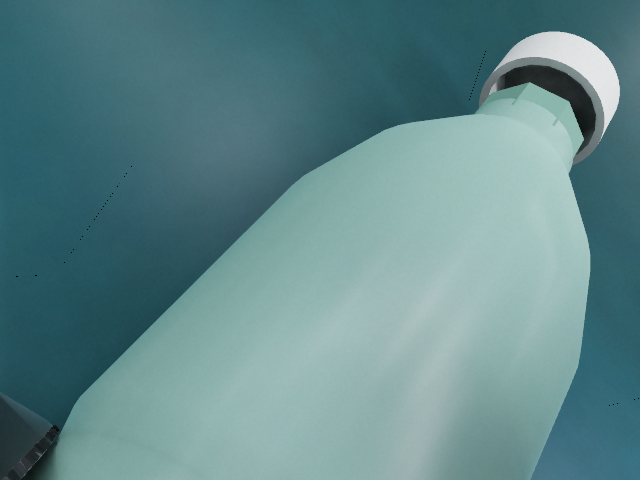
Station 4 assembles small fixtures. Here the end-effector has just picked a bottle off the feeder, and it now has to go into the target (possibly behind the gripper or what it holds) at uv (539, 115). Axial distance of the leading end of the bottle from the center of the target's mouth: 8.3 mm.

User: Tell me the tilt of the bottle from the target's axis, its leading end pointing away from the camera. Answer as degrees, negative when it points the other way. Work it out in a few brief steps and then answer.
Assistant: If it were straight, the bottle would be seen about 35° from end-on
It's seen about 34° from end-on
Its back end leans 35 - 34 = 1° nearer to the camera, so its leading end points further from the camera
Answer: +1

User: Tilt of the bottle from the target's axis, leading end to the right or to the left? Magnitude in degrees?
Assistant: 1 deg right
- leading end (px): (529, 131)
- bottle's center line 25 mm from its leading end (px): (489, 188)
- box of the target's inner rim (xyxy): [487, 64, 595, 162]
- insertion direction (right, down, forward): [0.50, -0.59, 0.64]
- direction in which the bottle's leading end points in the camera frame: [0.51, -0.57, 0.65]
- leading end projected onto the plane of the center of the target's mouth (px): (540, 114)
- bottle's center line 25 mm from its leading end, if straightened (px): (490, 190)
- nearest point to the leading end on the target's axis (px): (527, 133)
